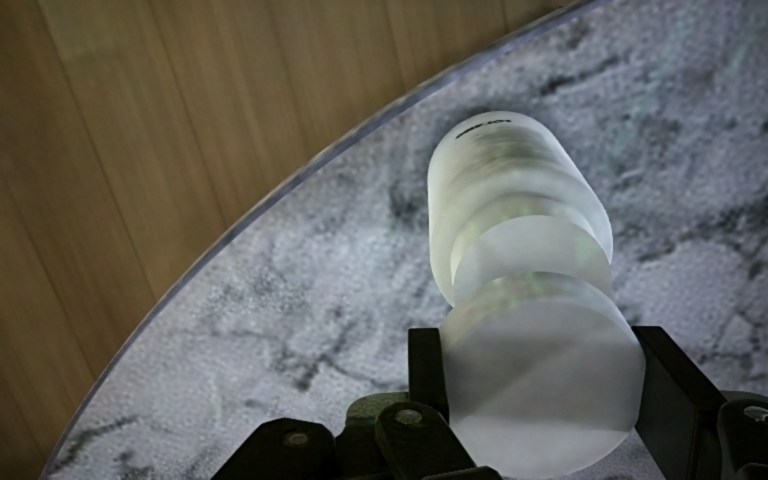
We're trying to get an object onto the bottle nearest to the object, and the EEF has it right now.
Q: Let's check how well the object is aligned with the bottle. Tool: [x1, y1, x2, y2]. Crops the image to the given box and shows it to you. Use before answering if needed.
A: [360, 110, 730, 480]
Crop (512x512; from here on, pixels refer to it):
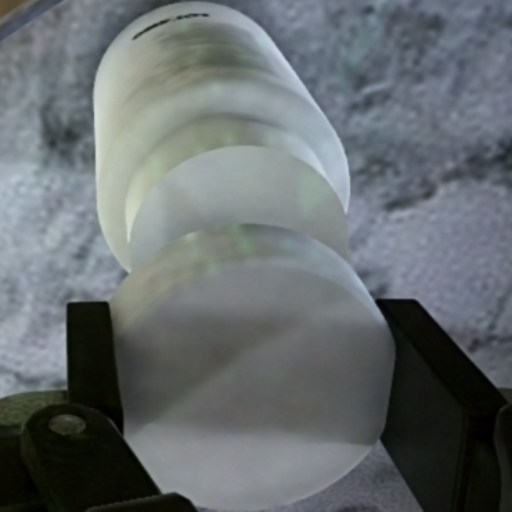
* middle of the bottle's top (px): (237, 247)
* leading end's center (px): (235, 349)
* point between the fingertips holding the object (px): (233, 349)
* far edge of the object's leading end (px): (268, 460)
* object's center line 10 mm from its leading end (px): (247, 382)
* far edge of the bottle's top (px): (263, 338)
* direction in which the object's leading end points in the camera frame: [0.00, -0.36, 0.93]
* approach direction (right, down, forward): [0.05, -0.38, 0.92]
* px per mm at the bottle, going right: 5.4
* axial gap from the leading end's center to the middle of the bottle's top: 23 mm
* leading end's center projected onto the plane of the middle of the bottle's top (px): (217, 283)
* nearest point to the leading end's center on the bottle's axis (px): (258, 310)

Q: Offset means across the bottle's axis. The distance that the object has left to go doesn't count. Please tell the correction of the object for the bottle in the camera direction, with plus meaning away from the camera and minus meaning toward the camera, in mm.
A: -6 mm

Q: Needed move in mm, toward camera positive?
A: 6 mm

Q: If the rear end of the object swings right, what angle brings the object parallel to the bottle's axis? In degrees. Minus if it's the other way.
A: -3.3

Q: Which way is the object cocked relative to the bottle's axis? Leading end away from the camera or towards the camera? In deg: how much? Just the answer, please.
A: away, 0.7°
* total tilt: 3.4°
